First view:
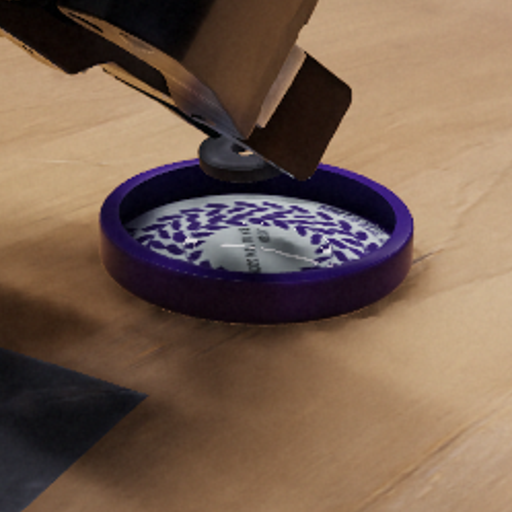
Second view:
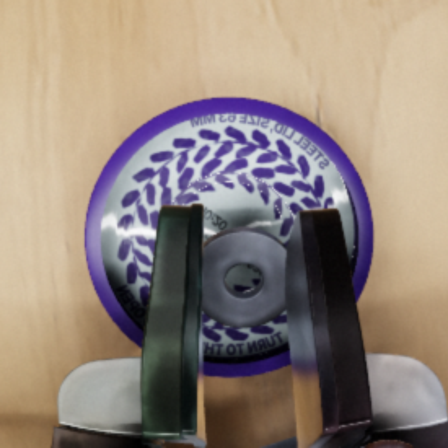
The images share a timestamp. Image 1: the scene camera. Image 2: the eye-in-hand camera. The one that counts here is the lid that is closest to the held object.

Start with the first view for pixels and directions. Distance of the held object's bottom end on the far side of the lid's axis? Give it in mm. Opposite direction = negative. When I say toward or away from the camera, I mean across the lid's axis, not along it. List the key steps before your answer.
Leading end at (249, 159), lid at (259, 213)
Gap along the axis ≈ 14.0 mm
Pushed straight in, it lands at (247, 220)
Its miss has a component of 7.7 px towards the camera
Scale that way ≈ 1.97 px/mm
Offset = 7.7 / 1.97 = 3.9 mm
Answer: -3.9

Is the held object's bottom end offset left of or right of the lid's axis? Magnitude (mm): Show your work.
Leading end at (249, 159), lid at (259, 213)
Gap along the axis ≈ 14.0 mm
Pushed straight in, it lands at (247, 220)
Its miss has a component of 11.7 px left
Scale that way ≈ 4.81 px/mm
Offset = 11.7 / 4.81 = 2.4 mm
Answer: left, 2.4 mm
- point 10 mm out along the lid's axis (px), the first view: (261, 170)
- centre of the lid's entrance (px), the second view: (231, 243)
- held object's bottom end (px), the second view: (243, 276)
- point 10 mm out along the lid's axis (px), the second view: (235, 250)
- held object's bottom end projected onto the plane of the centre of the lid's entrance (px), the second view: (237, 262)

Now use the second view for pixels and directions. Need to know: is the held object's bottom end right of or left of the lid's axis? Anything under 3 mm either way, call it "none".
none
